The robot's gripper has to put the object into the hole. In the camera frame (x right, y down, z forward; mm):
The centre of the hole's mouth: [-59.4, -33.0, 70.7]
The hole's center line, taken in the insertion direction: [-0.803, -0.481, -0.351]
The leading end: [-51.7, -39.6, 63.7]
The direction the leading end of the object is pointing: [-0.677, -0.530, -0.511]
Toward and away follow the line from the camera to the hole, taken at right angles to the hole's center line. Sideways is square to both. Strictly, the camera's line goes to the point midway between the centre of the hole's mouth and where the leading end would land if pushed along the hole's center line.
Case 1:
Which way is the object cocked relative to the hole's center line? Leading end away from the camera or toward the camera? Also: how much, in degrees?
toward, 10.2°
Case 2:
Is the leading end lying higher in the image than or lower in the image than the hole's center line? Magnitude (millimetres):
higher, 9.9 mm
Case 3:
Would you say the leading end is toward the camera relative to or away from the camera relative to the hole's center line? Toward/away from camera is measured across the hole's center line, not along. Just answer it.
toward
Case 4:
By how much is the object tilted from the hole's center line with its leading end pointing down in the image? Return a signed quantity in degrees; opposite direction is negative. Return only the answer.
-6.4
